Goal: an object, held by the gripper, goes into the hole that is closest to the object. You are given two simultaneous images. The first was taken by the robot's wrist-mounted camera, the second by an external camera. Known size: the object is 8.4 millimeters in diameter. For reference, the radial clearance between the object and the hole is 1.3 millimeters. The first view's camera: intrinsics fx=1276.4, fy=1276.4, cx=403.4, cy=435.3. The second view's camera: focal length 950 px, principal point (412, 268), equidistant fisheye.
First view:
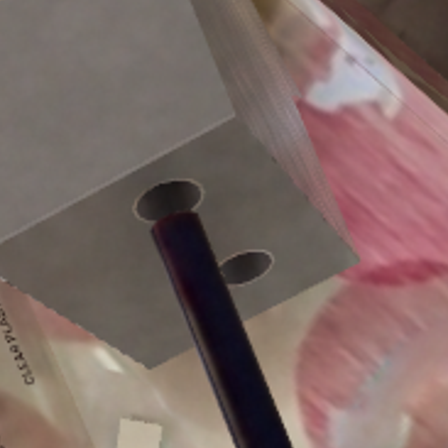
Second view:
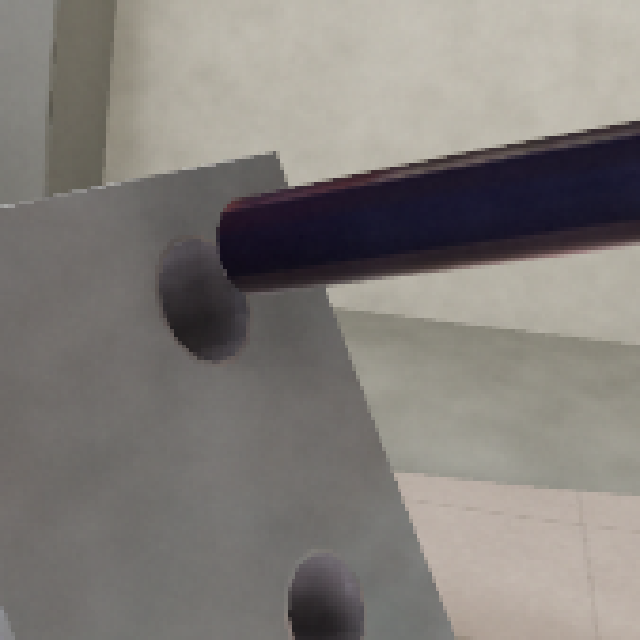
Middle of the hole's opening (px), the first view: (168, 201)
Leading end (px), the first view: (173, 221)
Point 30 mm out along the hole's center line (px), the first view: (226, 358)
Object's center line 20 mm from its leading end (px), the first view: (218, 333)
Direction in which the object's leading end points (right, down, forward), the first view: [-0.38, -0.90, 0.18]
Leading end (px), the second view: (245, 246)
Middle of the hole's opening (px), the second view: (205, 300)
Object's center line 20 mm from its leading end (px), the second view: (457, 211)
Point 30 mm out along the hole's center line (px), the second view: (510, 194)
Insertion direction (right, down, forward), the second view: [-0.83, 0.26, 0.49]
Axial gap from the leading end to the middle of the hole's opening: 5.8 mm
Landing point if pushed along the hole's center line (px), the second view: (197, 265)
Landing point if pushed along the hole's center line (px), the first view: (162, 192)
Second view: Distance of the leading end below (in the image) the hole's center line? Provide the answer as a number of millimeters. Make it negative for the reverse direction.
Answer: -3.1
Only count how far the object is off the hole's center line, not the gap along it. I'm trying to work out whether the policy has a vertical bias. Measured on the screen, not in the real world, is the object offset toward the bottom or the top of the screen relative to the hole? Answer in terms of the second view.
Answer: Top
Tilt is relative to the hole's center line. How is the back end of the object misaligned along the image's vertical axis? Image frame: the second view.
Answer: Tilted down
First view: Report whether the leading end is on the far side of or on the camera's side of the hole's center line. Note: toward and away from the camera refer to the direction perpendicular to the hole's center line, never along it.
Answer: Camera's side
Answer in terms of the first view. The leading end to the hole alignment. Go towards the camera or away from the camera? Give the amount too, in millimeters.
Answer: 3.1 mm away
